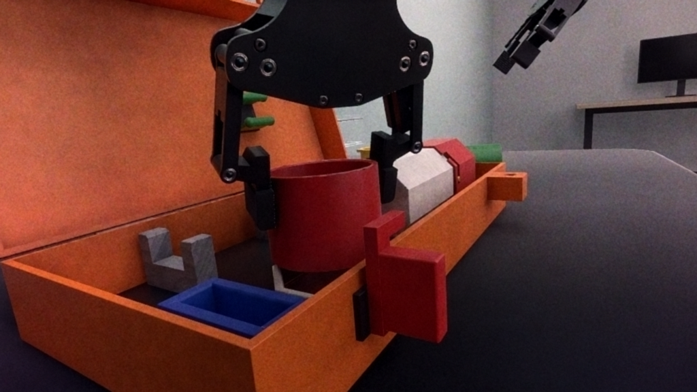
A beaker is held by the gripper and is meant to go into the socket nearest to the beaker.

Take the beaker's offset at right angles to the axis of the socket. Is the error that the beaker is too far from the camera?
Yes
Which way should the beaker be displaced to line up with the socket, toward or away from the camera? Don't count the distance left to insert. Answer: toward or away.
toward
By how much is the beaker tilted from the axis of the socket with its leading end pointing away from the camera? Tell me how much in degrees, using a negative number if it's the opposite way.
0
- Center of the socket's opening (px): (344, 265)
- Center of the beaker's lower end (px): (327, 250)
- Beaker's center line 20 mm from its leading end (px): (323, 211)
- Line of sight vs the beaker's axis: 71°
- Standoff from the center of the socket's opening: 3.0 mm
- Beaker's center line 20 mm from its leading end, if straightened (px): (324, 211)
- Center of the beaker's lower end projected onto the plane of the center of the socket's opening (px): (328, 255)
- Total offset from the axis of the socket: 16.5 mm
